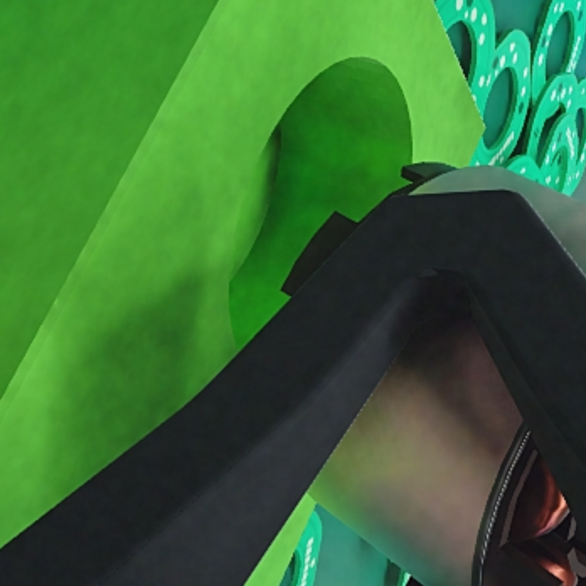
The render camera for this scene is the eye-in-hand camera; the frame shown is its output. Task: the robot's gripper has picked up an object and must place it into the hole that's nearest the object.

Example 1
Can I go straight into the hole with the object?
Not yet. Tilt the object's rear end 9.0° up in the image and 12.1° away from the camera, pivoting on its leading end. Shift the object 9.2 mm up in the image and 11.2 mm away from the camera. Then guide it straight in.
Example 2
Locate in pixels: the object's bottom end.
[386, 317]
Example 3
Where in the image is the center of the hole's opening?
[331, 225]
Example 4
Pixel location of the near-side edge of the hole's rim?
[246, 190]
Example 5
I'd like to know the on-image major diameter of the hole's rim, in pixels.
340 px
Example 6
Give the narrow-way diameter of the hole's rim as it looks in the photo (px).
160 px
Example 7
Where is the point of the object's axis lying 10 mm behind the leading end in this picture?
[446, 353]
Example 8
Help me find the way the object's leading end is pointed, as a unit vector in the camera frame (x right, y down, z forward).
[-0.71, -0.39, 0.58]
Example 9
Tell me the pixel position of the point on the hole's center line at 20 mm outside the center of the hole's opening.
[460, 265]
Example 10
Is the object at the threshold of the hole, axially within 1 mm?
No
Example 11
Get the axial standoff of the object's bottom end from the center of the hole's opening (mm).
17.1 mm
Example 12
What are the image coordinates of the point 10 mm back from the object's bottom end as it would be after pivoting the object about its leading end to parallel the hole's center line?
[459, 343]
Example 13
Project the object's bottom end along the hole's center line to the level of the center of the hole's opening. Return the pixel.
[271, 277]
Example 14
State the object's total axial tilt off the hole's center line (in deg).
15.0°
